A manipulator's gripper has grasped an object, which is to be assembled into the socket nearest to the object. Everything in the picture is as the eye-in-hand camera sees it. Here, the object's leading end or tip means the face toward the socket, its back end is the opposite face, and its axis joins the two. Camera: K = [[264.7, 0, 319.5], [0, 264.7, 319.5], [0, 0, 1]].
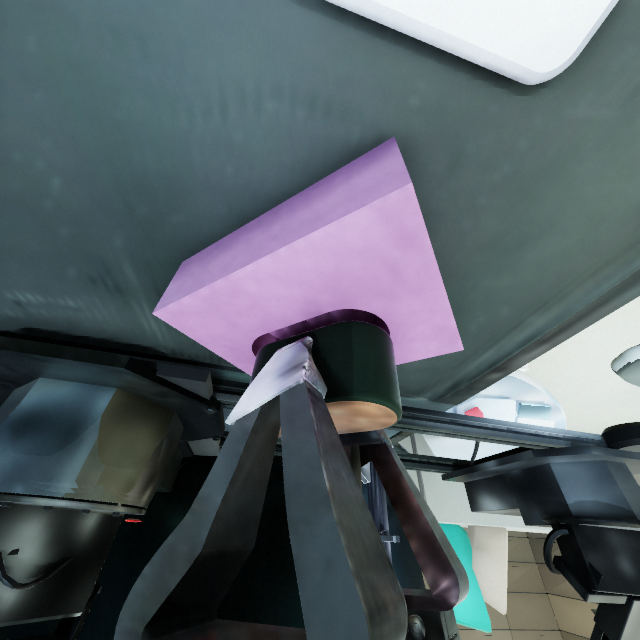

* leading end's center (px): (321, 352)
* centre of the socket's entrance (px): (317, 345)
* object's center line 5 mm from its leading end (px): (320, 361)
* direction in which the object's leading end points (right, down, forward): [0.06, -0.78, 0.63]
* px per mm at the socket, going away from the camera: 1.2
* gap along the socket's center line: 2.2 mm
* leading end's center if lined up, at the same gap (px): (316, 349)
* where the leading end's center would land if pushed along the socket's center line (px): (321, 348)
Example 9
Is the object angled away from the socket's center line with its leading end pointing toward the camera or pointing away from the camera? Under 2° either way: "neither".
neither
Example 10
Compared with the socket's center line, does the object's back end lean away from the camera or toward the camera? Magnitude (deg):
0°
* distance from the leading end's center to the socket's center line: 3.0 mm
